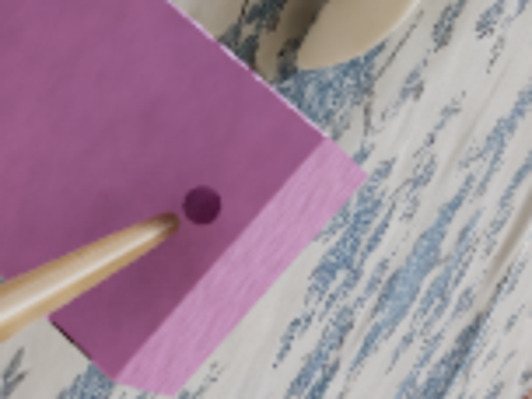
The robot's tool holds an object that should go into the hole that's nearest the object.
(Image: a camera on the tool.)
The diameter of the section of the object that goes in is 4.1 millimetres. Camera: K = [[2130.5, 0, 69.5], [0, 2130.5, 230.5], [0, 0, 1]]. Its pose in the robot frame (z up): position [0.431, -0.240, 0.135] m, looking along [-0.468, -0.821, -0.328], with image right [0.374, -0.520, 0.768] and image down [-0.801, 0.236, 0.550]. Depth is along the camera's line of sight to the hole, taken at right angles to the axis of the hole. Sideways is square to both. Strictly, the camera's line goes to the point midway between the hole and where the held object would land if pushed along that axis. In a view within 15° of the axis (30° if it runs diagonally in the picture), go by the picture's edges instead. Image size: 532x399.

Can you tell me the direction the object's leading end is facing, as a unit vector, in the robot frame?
[-0.20, -0.97, -0.14]
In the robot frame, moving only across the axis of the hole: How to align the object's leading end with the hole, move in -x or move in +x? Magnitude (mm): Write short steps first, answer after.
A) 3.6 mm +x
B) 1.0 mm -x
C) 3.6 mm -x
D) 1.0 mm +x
Move down in the image ≈ -3.9 mm, along [-0.90, 0.44, 0.07]
Move away from the camera ≈ -2.1 mm, along [-0.06, 0.03, -1.00]
x: -3.9 × -0.9 + -2.1 × -0.06 = 3.6 mm
So: A
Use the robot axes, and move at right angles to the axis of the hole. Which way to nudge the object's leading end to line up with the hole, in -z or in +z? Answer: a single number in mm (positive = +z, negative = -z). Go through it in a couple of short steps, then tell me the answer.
Move down in the image ≈ -3.9 mm, along [-0.90, 0.44, 0.07]
Move away from the camera ≈ -2.1 mm, along [-0.06, 0.03, -1.00]
z: -3.9 × 0.07 + -2.1 × -1.0 = 1.8 mm
So: +1.8
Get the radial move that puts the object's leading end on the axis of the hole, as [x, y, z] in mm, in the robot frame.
[3.6, -1.8, 1.8]
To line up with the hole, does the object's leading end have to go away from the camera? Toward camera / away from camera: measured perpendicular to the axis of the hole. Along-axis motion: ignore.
no
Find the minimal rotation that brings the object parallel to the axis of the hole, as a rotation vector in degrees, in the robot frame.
[-8, 4, -15]
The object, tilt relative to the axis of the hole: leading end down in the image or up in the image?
up
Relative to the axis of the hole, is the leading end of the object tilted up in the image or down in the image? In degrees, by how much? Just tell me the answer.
up, 15 degrees
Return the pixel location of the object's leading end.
(170, 221)
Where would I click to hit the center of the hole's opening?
(202, 205)
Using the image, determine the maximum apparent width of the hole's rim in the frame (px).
39 px
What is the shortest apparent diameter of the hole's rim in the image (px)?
37 px
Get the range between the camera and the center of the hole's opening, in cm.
27.9 cm
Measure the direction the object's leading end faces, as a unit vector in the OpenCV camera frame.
[0.32, -0.15, 0.94]
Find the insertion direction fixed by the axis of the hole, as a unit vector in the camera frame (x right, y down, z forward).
[0.30, 0.14, 0.94]
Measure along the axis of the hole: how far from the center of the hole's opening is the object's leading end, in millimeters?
1.5 mm
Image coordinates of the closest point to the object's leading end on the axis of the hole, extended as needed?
(199, 203)
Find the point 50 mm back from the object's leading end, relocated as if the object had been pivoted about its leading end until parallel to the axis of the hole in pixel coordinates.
(52, 155)
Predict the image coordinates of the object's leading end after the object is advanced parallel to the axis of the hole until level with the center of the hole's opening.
(173, 223)
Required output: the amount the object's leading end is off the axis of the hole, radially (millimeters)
4.4 mm
